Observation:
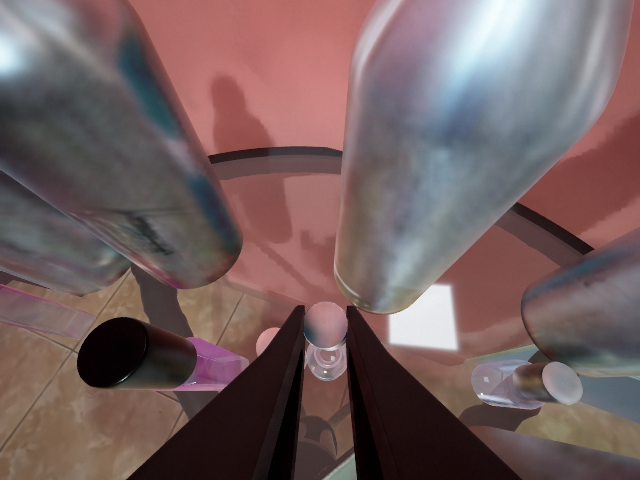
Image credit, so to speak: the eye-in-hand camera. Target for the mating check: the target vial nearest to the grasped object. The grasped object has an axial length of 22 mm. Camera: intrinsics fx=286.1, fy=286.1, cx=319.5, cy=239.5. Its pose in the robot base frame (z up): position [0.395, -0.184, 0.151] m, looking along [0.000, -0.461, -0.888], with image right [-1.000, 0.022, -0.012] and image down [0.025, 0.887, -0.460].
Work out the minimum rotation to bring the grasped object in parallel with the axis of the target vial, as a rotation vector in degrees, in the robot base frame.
[4, -6, 0]
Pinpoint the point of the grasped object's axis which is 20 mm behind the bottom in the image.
(325, 324)
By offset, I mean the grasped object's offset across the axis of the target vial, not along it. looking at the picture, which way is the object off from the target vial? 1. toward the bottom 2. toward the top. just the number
2
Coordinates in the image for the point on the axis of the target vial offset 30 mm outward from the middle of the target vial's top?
(329, 343)
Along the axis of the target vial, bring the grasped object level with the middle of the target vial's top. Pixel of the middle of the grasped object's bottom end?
(328, 338)
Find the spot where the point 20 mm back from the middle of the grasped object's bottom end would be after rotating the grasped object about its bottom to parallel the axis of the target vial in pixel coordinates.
(330, 320)
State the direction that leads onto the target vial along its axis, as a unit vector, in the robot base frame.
[0.00, 0.00, -1.00]
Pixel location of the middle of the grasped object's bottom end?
(329, 330)
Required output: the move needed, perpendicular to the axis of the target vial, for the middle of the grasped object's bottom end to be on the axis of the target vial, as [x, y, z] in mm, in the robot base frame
[0.6, 6.4, 0.0]
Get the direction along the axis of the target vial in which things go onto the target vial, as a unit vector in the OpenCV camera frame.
[0.01, 0.46, 0.89]
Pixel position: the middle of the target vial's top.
(328, 352)
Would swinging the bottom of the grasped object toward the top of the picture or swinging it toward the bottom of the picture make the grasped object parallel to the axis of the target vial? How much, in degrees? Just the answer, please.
Down, 5°
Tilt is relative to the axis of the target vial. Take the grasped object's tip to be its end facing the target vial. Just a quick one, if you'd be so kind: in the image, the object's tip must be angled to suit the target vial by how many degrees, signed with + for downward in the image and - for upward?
+5°
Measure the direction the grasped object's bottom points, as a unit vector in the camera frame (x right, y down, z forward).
[0.11, 0.38, 0.92]
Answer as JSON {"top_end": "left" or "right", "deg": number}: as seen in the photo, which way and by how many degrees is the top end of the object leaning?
{"top_end": "left", "deg": 6}
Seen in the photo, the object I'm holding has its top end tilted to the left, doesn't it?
Yes
